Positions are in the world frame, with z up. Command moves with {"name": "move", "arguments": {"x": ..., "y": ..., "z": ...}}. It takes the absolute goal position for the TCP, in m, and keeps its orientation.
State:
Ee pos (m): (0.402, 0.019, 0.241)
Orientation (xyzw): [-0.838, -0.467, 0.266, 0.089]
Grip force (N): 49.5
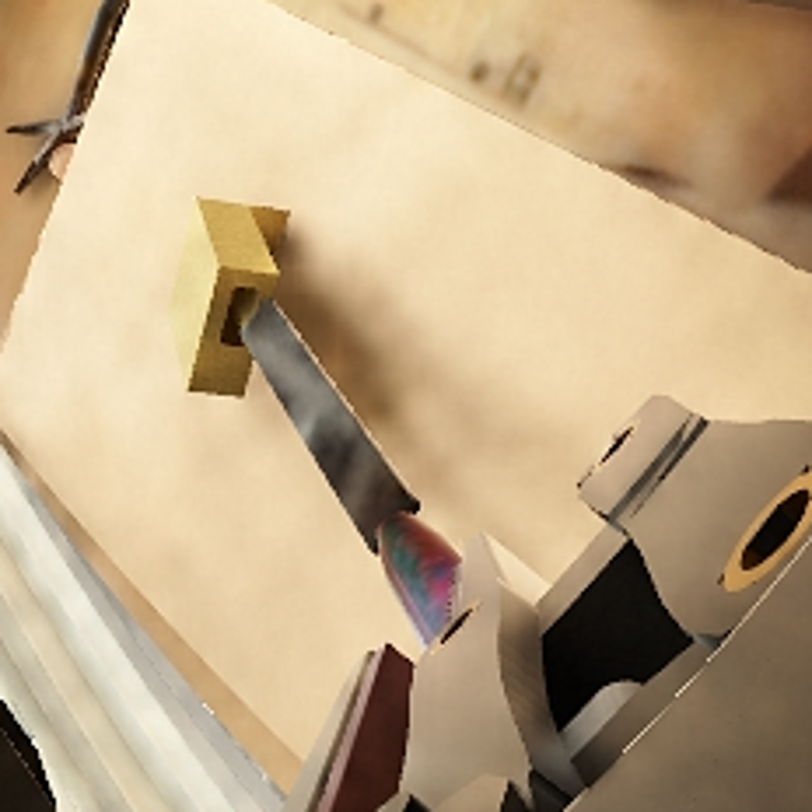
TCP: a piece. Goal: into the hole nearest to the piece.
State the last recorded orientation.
[-0.838, -0.467, 0.266, 0.089]
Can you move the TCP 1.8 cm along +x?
{"name": "move", "arguments": {"x": 0.420, "y": 0.019, "z": 0.241}}
